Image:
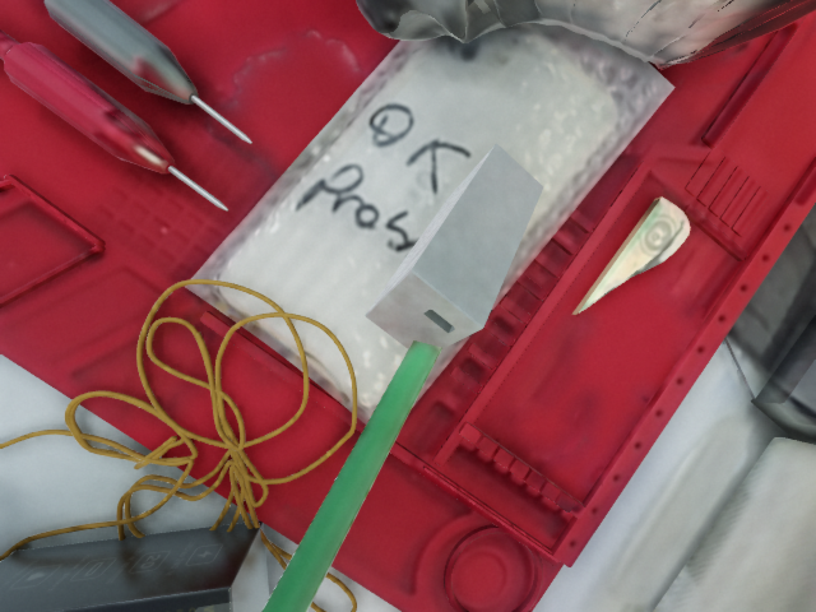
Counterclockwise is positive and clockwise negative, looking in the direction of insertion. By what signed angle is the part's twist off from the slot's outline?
+24.0°
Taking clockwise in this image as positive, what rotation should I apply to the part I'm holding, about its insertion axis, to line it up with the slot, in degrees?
+24.0°
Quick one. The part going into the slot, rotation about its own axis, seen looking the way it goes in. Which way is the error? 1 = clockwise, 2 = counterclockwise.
2
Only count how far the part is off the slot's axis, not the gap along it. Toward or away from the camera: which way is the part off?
Away from the camera
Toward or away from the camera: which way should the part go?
Toward the camera
